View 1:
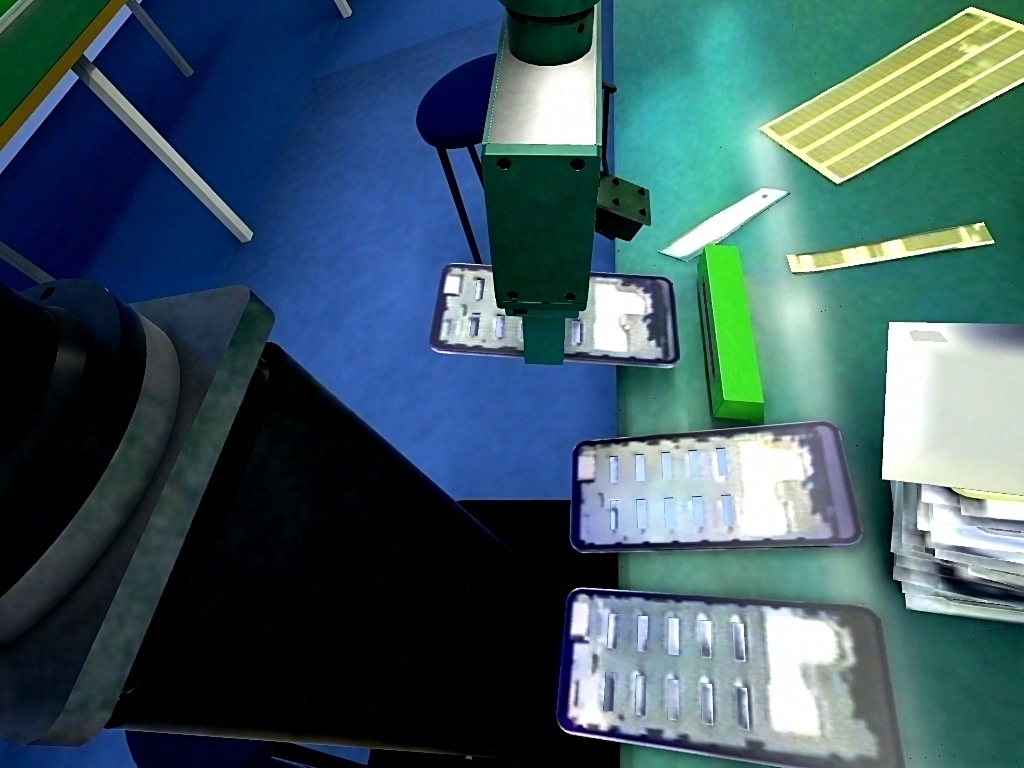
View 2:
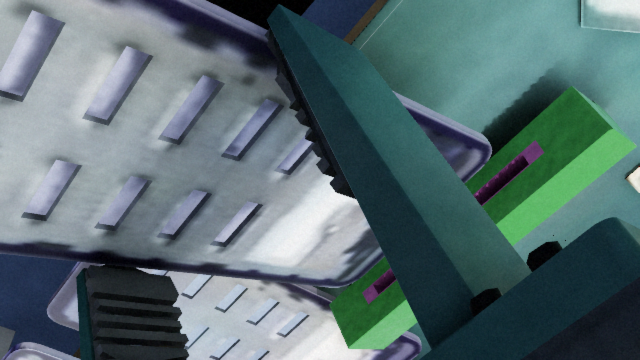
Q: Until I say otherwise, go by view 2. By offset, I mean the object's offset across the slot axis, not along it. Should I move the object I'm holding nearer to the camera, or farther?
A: I should move it farther.

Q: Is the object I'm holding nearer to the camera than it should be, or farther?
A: It's nearer than it should be.

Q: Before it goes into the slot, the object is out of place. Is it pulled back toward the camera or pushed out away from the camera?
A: Pulled back
